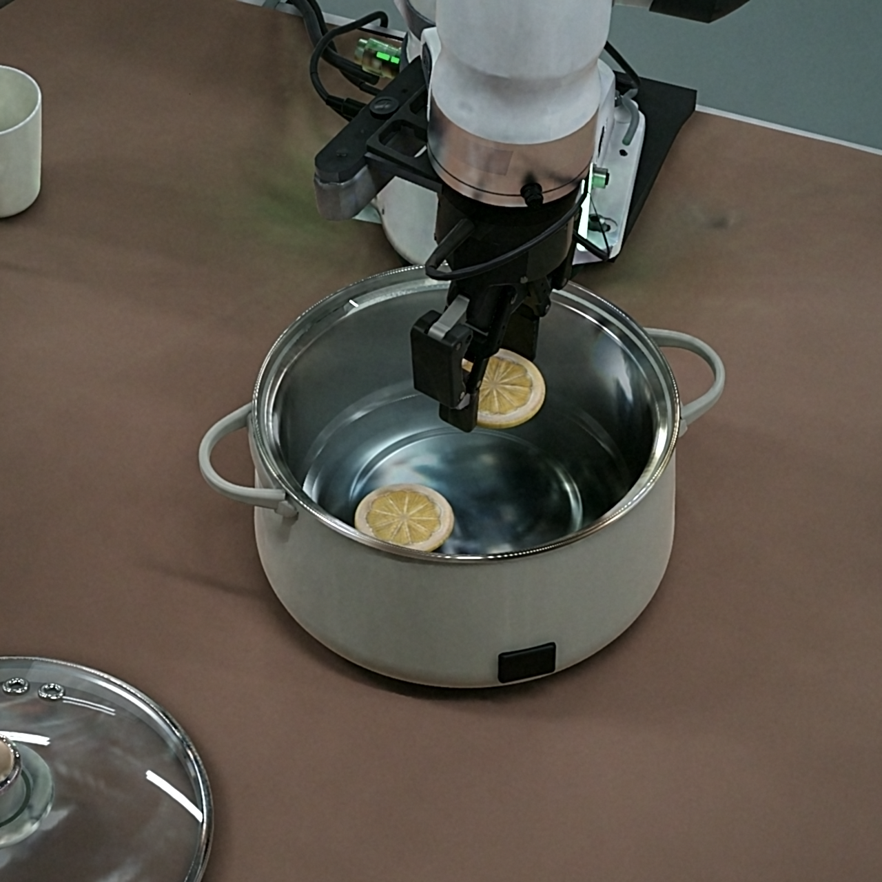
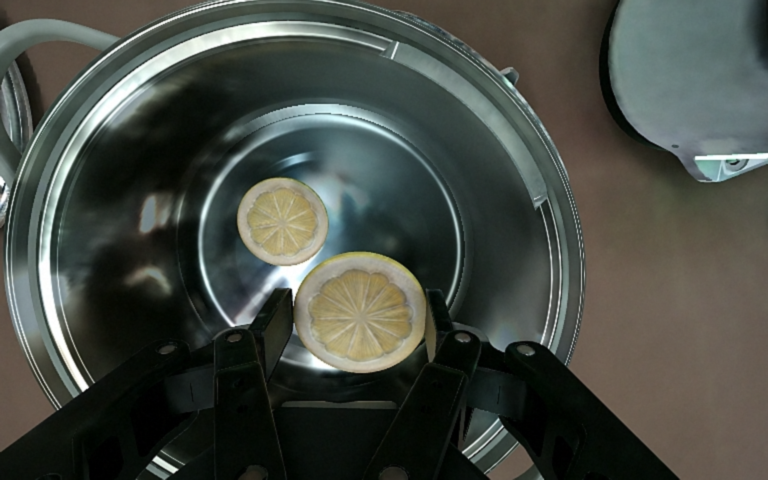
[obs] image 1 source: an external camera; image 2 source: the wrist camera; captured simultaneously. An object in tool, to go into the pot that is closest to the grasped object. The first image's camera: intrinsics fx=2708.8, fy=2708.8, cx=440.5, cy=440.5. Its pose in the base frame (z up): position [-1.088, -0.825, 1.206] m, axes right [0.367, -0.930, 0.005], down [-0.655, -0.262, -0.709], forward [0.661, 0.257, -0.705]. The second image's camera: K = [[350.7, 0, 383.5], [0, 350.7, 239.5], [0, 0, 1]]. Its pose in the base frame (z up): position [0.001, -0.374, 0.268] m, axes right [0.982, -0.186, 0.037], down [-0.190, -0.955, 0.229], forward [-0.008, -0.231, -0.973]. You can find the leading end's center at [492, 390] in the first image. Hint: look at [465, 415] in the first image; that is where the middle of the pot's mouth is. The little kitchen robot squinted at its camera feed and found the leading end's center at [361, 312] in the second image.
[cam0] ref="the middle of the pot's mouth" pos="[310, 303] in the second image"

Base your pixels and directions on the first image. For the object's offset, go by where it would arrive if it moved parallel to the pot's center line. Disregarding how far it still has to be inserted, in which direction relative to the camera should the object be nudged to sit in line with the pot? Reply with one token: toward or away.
toward
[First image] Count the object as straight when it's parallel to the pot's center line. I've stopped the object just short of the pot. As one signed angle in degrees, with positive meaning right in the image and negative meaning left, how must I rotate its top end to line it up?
-3.5°
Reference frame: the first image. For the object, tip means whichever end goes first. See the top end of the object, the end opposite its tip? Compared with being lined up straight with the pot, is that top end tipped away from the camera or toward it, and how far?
Toward the camera, 4.2 degrees.
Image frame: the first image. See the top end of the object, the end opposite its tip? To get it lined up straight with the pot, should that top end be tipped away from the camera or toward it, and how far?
Away from the camera, 4.2 degrees.
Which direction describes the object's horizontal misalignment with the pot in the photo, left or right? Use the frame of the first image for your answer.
Right
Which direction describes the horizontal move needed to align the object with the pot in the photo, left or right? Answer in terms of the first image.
Left
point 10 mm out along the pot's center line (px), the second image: [306, 312]
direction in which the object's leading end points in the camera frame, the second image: [-0.01, -0.31, 0.95]
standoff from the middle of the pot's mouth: 3.1 mm
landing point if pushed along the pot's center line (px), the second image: [361, 309]
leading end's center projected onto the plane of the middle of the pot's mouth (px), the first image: [492, 394]
